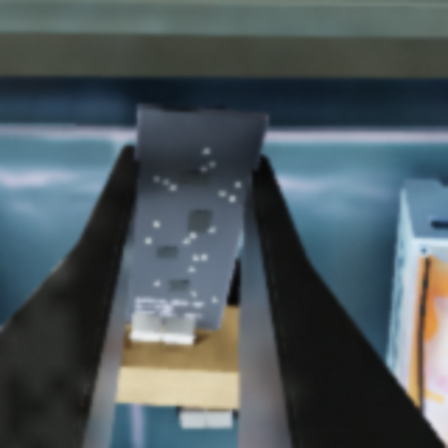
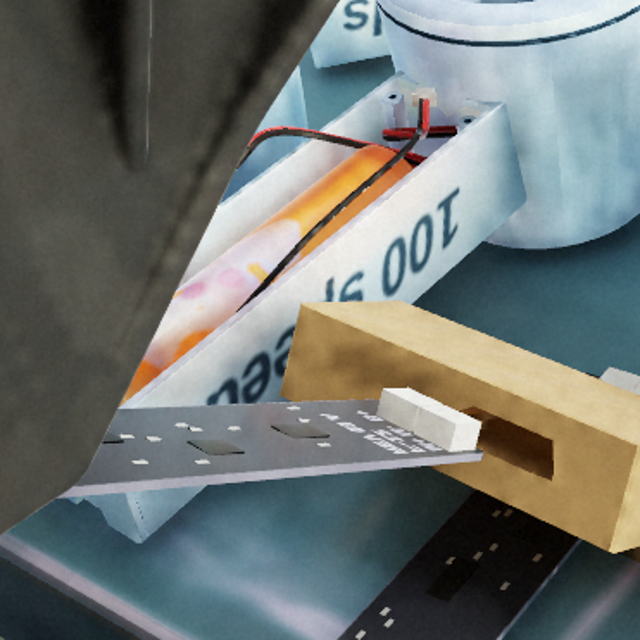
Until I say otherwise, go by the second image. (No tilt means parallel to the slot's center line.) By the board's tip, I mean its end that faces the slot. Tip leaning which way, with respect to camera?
Toward the camera.
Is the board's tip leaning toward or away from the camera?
It's leaning toward the camera.
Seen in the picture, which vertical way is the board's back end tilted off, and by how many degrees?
Up, 2.7°
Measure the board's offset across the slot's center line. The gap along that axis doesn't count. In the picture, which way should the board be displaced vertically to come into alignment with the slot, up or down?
Down
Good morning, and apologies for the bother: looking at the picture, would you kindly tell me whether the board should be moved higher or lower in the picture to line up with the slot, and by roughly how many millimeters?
Lower, by 4 mm
